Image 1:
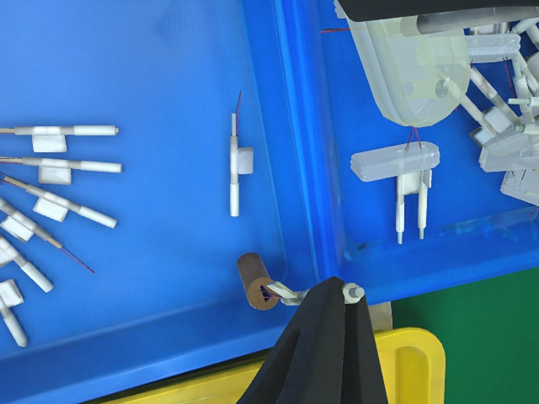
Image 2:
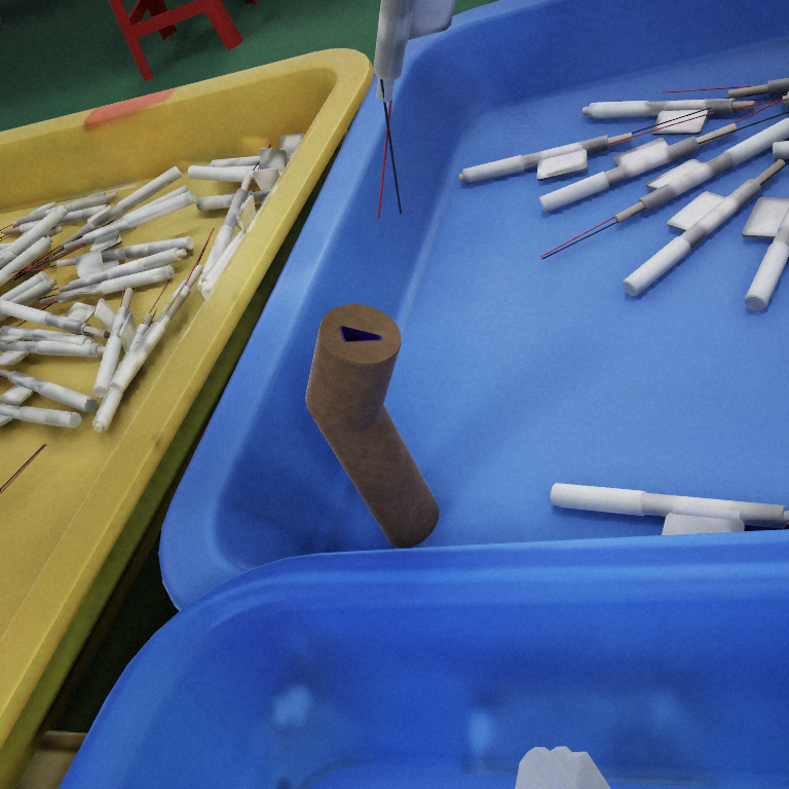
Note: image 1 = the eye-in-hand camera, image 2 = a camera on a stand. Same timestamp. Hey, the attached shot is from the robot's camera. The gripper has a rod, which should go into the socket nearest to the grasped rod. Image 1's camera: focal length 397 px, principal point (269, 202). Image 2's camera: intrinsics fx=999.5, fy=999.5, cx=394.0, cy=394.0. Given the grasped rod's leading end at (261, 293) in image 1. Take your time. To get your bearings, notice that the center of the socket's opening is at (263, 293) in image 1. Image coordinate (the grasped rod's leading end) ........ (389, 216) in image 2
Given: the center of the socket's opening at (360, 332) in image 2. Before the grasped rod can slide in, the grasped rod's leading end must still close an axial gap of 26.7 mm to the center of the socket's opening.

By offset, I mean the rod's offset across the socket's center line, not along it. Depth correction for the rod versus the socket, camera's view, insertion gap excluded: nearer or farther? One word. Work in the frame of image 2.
nearer
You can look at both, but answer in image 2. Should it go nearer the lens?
Yes
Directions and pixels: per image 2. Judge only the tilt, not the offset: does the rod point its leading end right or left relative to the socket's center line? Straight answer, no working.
Right
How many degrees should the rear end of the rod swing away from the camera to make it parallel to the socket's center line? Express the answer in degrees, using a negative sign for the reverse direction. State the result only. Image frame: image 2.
11.8
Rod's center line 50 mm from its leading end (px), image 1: (302, 286)
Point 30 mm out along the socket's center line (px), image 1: (267, 291)
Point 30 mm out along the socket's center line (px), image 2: (390, 211)
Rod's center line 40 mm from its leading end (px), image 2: (417, 31)
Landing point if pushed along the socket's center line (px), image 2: (363, 322)
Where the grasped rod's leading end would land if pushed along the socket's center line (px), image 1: (258, 295)
